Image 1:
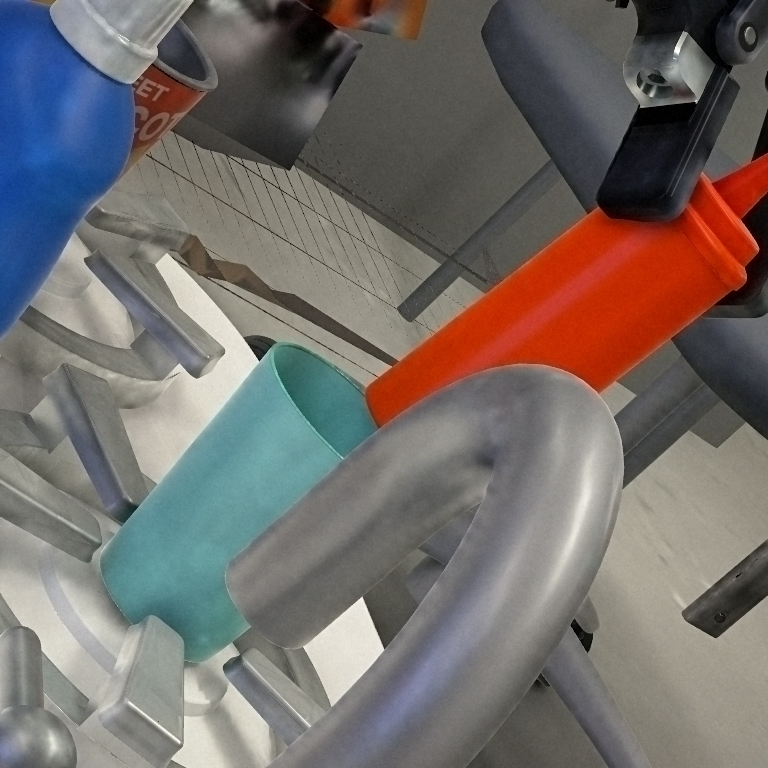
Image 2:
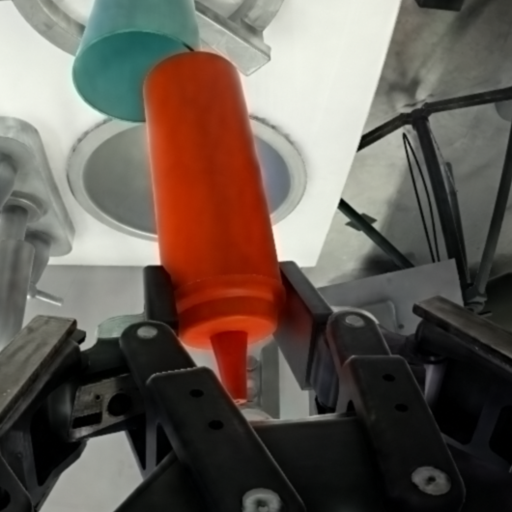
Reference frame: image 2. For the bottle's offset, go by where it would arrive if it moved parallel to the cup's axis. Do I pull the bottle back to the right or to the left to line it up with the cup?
left
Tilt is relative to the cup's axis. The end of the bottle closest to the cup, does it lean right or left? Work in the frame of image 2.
It leans left.
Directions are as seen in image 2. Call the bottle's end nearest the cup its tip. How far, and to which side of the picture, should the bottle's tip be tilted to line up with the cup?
7.1° to the right
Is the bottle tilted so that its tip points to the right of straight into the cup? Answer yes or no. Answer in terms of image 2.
no
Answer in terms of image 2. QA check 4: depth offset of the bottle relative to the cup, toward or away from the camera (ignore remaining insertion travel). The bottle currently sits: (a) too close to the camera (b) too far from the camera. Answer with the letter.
a
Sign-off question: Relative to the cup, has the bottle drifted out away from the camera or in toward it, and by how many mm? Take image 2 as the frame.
In toward the camera, 1.1 mm
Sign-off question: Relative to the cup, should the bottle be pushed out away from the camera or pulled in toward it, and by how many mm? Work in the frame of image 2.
Out away from the camera, 1.1 mm
